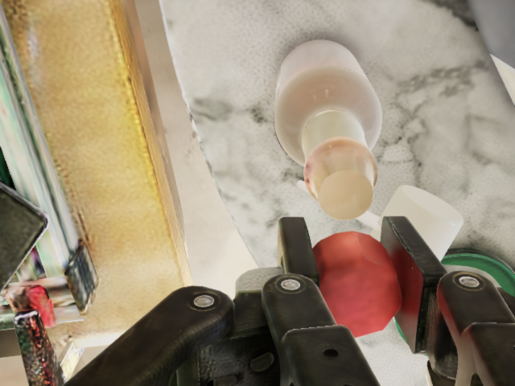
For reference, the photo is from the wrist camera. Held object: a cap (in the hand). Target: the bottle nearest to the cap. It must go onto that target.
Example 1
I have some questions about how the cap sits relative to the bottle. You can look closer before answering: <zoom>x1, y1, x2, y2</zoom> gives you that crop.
<zoom>260, 100, 510, 350</zoom>
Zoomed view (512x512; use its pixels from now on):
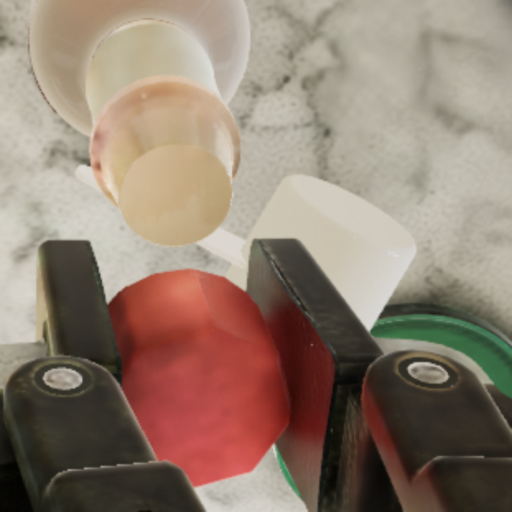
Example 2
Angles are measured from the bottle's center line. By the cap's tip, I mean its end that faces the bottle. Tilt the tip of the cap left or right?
Right
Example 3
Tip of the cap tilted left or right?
Left
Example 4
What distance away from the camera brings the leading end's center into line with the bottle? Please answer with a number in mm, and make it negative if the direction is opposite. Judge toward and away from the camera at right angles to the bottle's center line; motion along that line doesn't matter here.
-6.4
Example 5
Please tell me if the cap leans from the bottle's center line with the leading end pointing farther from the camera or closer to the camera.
closer
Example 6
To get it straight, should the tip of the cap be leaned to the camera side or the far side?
Lean it 5° to the far side.
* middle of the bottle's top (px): (175, 196)
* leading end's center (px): (176, 347)
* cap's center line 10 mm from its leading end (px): (189, 392)
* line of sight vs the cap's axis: 36°
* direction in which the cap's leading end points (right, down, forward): [-0.04, -0.45, 0.89]
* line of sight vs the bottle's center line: 24°
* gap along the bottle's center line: 34.9 mm
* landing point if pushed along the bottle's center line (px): (156, 237)
